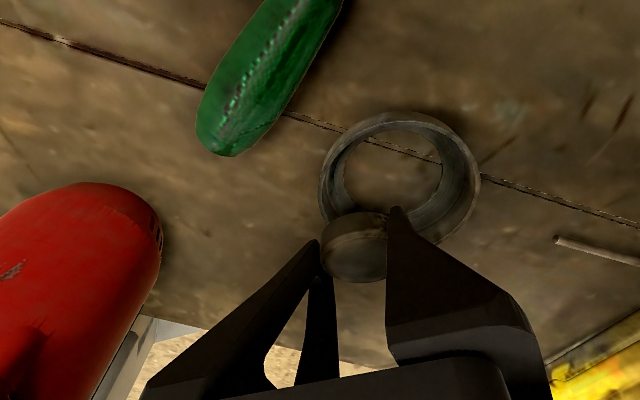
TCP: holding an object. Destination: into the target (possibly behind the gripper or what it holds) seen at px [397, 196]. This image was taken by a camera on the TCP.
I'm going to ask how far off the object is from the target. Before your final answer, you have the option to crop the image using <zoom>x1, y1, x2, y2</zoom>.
<zoom>230, 40, 590, 400</zoom>
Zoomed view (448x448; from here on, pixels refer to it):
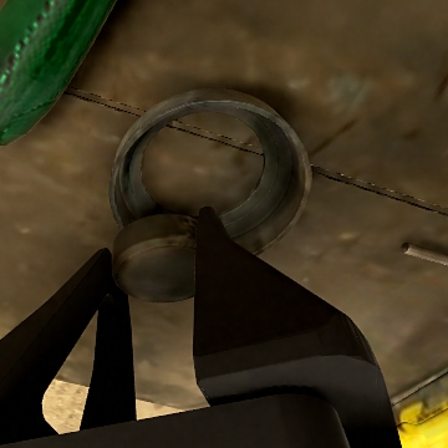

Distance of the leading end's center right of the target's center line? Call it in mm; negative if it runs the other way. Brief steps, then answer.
Leading end at (163, 246), target at (208, 195)
Gap along the axis ≈ 12.8 mm
Pushed straight in, it lands at (161, 222)
Its miss has a component of 50.3 px left
Scale that way ≈ 3.14 px/mm
Offset = 50.3 / 3.14 = 16.0 mm
Final answer: -16.0

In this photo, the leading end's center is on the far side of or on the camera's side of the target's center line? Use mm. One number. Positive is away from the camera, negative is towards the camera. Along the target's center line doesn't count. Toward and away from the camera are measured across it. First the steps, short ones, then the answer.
Leading end at (163, 246), target at (208, 195)
Gap along the axis ≈ 12.8 mm
Pushed straight in, it lands at (161, 222)
Its miss has a component of 19.9 px away from the camera
Scale that way ≈ 2.54 px/mm
Offset = 19.9 / 2.54 = 7.8 mm
Final answer: +7.8

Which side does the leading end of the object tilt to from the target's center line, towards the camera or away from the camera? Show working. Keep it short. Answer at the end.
If it were straight, the object would be seen about 39° from end-on
It's seen about 53° from end-on
Its tail end leans 53 - 39 = 14° away from the camera, so its leading end points towards the camera
Final answer: Towards
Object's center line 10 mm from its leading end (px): (166, 274)
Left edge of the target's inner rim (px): (116, 208)
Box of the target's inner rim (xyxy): [115, 107, 305, 265]
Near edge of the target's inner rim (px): (198, 107)
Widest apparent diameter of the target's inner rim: 192 px
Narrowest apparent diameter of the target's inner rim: 157 px
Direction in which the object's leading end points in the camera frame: [-0.02, -0.72, 0.69]
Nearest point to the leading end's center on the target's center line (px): (214, 218)
